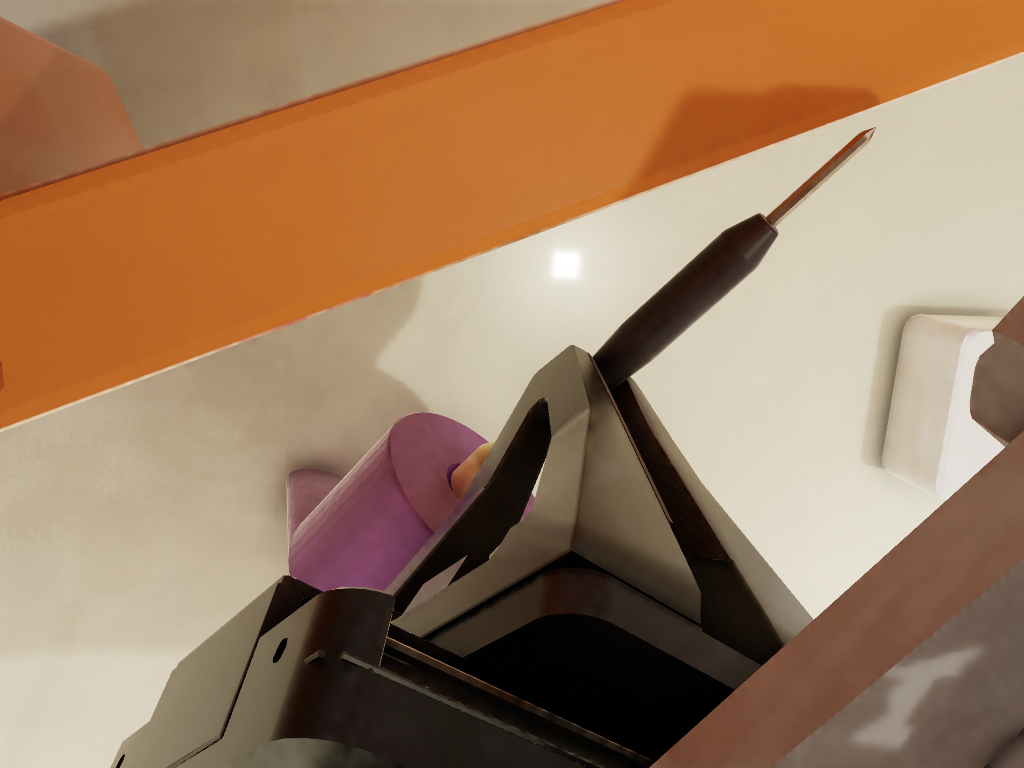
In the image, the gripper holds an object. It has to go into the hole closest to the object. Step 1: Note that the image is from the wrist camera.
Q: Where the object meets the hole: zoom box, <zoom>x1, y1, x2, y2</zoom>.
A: <zoom>420, 440, 530, 550</zoom>
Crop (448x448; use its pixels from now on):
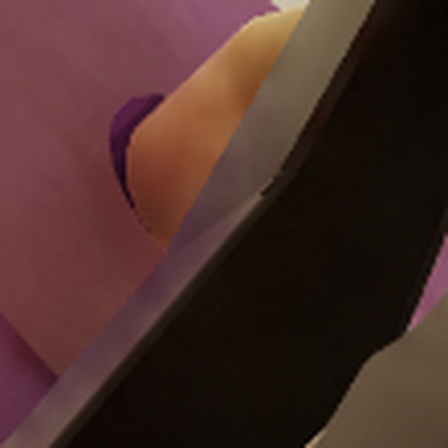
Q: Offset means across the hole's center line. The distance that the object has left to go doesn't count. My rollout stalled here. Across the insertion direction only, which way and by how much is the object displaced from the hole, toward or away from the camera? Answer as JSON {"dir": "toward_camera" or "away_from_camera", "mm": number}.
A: {"dir": "toward_camera", "mm": 3.2}
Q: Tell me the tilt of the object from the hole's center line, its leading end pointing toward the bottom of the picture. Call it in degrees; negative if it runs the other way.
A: -1.3
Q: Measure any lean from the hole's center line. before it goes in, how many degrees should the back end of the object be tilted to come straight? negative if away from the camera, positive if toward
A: -6.3°
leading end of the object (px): (201, 216)
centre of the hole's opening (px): (216, 202)
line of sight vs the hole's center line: 59.8°
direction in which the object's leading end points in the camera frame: [-0.63, 0.61, 0.49]
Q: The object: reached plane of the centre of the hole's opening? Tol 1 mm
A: yes
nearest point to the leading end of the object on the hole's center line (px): (221, 197)
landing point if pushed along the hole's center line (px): (196, 222)
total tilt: 6.5°
